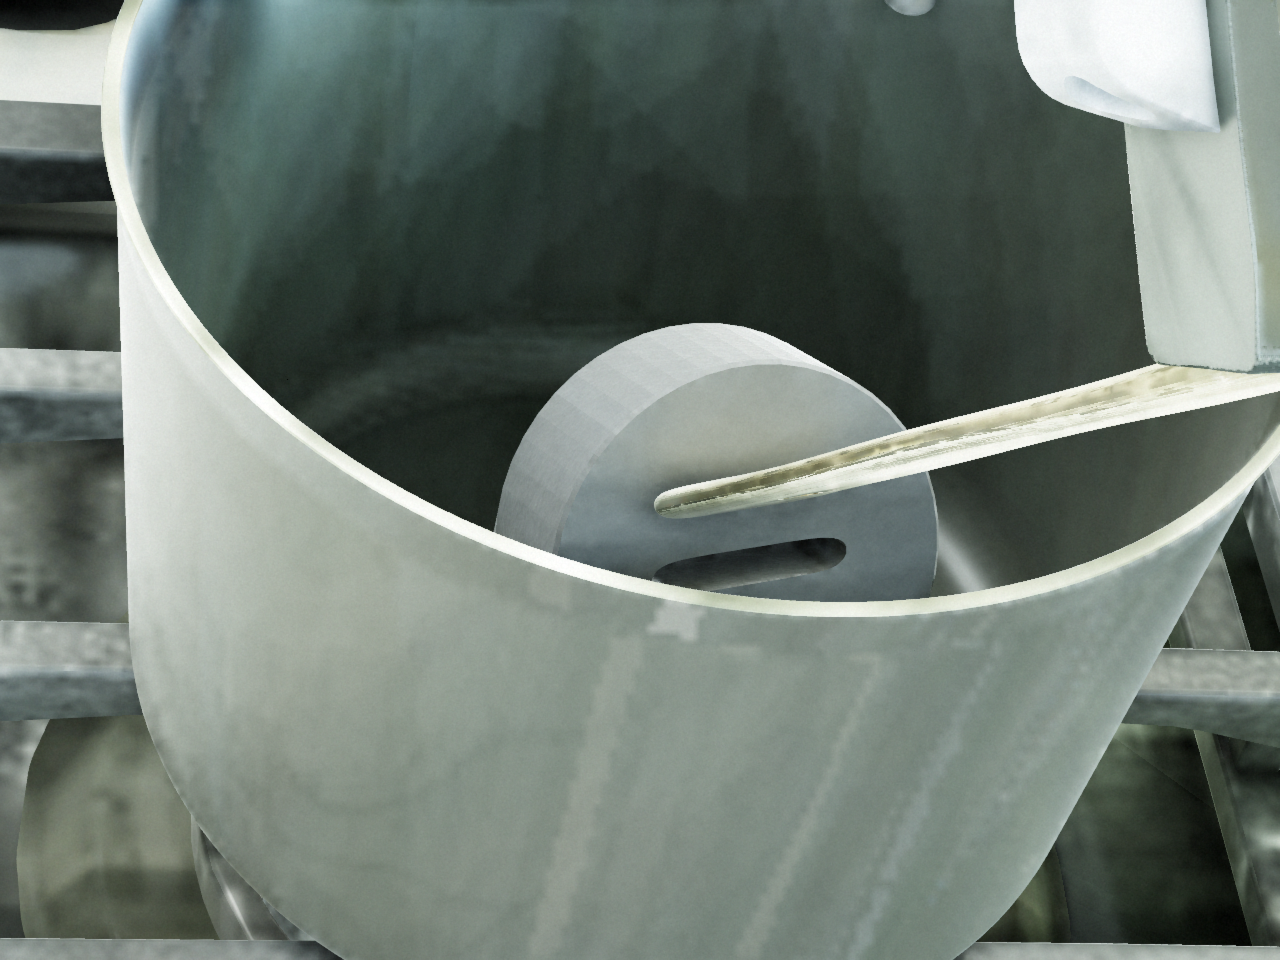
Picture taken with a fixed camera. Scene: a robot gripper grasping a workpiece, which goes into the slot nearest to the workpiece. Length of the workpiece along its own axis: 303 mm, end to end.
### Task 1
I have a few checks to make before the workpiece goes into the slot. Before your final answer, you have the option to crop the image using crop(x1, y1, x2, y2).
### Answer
crop(310, 190, 1080, 960)
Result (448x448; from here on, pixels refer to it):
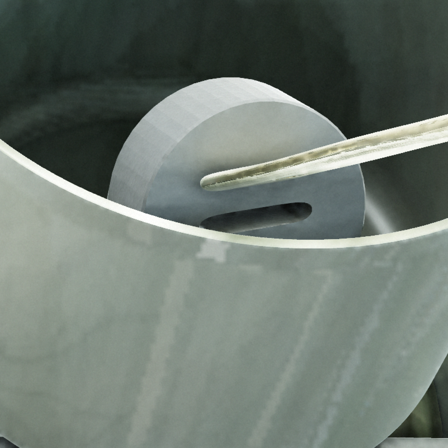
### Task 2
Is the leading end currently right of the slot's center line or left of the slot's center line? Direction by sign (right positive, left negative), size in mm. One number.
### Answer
-3
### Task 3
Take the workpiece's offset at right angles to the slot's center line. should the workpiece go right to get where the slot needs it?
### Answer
yes
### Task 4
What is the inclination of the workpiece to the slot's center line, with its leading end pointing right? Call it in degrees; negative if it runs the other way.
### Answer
0
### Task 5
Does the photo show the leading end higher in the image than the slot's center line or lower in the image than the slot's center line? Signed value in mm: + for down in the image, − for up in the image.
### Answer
-12
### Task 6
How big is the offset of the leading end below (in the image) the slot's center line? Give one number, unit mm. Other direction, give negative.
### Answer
-12
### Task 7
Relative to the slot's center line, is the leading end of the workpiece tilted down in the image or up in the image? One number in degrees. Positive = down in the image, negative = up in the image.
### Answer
22
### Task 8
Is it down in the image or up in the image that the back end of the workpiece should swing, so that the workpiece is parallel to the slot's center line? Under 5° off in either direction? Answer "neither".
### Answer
down
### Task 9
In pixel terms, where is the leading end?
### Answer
(251, 176)
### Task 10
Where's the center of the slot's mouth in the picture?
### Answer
(255, 218)
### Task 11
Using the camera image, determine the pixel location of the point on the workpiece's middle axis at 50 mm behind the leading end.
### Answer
(339, 149)
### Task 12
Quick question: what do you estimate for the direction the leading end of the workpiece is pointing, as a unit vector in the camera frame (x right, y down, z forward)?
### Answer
[-0.35, 0.12, 0.93]
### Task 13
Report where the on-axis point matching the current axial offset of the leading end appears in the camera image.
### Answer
(261, 222)
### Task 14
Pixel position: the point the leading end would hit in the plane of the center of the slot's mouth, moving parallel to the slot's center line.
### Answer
(246, 172)
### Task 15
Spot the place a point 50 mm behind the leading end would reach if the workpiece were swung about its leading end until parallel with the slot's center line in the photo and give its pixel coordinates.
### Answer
(343, 238)
